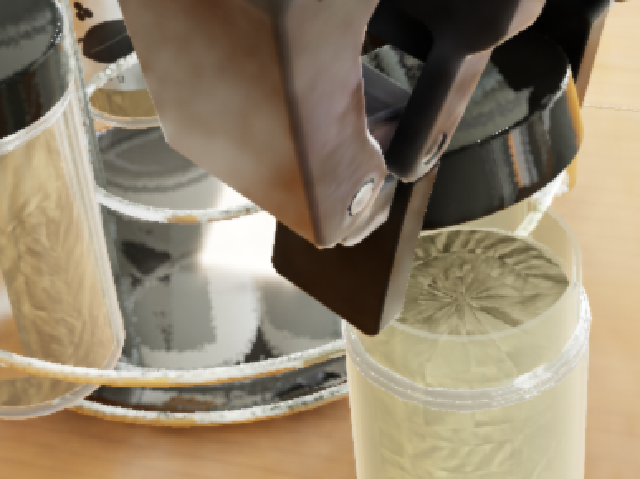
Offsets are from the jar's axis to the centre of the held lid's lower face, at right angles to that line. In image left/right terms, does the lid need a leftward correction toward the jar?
No

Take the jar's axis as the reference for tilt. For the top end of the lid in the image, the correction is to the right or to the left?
right

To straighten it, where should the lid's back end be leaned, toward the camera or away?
It should be leaned toward the camera.

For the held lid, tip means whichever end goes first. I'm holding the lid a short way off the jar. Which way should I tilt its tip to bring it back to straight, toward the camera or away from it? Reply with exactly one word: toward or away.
away
